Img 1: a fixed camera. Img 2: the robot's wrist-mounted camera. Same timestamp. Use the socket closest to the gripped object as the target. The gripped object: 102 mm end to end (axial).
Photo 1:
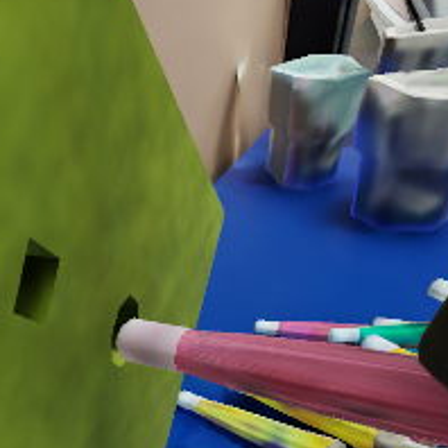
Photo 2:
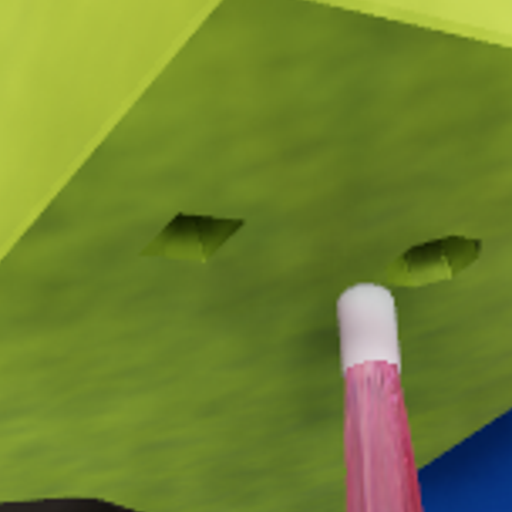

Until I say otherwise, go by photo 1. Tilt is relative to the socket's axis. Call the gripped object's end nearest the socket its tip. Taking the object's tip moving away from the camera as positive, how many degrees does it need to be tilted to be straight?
-12.3°
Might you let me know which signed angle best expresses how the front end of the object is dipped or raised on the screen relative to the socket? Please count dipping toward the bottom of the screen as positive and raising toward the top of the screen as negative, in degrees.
-1.7°
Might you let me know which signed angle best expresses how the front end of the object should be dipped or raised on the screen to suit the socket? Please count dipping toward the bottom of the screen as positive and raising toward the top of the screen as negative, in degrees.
+1.7°
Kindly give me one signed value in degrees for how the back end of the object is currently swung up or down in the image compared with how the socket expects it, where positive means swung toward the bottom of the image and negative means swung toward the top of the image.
+1.7°
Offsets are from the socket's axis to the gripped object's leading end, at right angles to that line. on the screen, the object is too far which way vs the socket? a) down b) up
a
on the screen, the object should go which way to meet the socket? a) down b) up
b
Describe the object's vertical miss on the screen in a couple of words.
Too far down
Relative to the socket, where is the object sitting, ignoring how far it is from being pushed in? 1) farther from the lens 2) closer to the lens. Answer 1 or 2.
2
